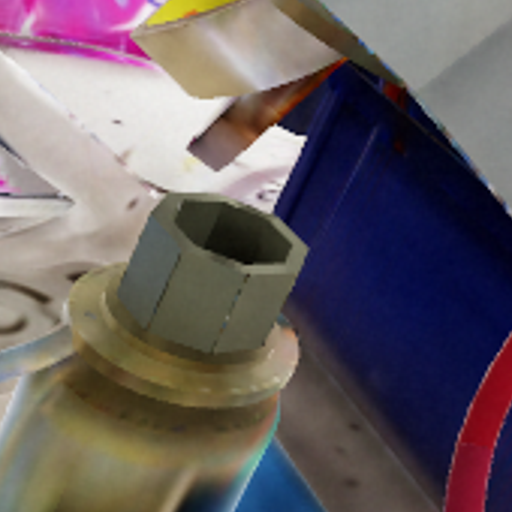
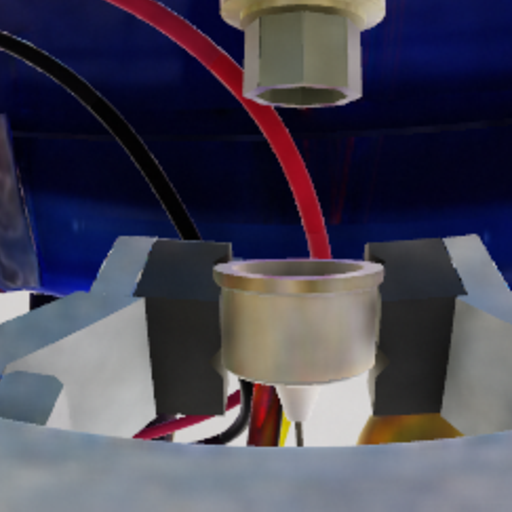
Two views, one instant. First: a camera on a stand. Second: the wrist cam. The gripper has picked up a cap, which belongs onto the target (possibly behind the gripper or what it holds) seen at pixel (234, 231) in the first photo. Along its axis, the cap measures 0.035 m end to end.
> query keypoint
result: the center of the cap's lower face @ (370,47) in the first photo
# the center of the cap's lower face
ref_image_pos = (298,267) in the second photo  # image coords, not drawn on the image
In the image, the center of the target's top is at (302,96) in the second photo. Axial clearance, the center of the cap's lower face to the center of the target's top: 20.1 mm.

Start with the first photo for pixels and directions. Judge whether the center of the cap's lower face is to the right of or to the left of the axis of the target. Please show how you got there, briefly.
Leading end at (370,47), target at (234,231)
Gap along the axis ≈ 20.1 mm
Pushed straight on, it lands at (276,241)
Its miss has a component of 42.8 px to the right
Scale that way ≈ 11.83 px/mm
Offset = 42.8 / 11.83 = 3.6 mm
=> right
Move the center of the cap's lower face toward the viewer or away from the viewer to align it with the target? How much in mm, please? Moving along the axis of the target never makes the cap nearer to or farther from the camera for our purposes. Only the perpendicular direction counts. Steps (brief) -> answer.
The first photo: leading end at (370,47), target at (234,231)
The second photo: leading end at (298,267), target at (302,96)
Let g be the gap along the axis, d the offset away from the first photo's camera, and s the offset to the right in the first photo
s ≈ 3.6 mm
In the first photo it looks 18.6 mm out along the axis: 0.9 g + 0.44 d - 0.01 s = 18.6
In the second photo it looks -0.2 mm across the axis (right is positive): 0.92 d - 0.38 s = -0.2
Solving: g = 20.1 mm, d = 1.3 mm
=> 1.3 mm toward
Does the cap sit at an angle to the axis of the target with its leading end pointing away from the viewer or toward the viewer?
toward
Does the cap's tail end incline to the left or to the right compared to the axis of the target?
right
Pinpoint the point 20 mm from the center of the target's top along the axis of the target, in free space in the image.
(327,31)
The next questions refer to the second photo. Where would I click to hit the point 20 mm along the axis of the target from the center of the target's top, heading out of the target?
(300,268)
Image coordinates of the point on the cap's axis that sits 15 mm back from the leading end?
(298,387)
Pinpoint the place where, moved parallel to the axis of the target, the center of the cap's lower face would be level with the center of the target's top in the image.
(300,103)
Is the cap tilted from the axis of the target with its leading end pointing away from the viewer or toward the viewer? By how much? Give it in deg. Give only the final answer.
5° toward
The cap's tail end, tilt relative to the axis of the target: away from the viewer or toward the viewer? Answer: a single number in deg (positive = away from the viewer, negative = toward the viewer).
+5
